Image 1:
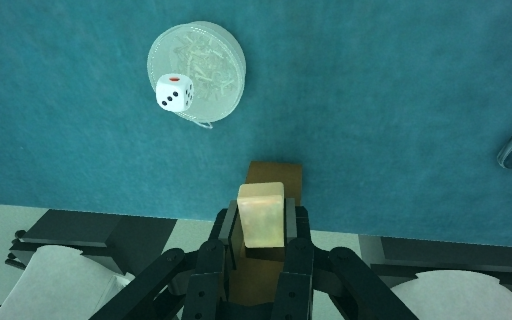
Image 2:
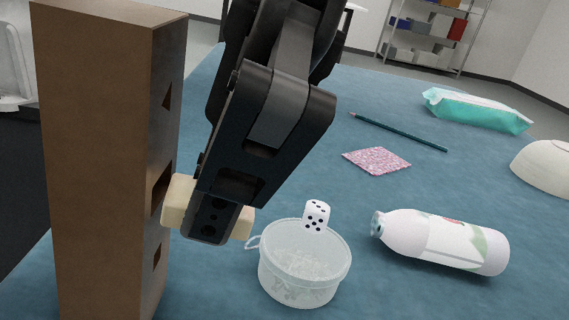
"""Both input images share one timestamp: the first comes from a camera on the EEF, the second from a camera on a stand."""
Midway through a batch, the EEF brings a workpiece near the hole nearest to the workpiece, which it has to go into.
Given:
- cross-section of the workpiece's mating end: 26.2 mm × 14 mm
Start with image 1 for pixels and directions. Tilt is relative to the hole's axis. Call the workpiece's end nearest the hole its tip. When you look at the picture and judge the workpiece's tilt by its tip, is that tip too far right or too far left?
The tip is too far right.
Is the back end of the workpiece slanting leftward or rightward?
It slants leftward.
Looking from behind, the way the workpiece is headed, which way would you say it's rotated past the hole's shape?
Counterclockwise.
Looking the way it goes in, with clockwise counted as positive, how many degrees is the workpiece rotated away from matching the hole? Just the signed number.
-4
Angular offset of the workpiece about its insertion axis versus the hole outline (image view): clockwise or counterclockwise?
counterclockwise
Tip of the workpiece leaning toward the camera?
Yes
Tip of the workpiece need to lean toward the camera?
No
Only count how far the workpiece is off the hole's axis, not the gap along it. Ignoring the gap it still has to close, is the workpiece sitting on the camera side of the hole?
No
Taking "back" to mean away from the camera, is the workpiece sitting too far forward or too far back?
too far back
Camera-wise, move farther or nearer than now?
Nearer
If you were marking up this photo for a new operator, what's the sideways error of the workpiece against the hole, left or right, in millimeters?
Right, 2 mm
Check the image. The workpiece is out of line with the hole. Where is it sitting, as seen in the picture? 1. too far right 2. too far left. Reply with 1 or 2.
1
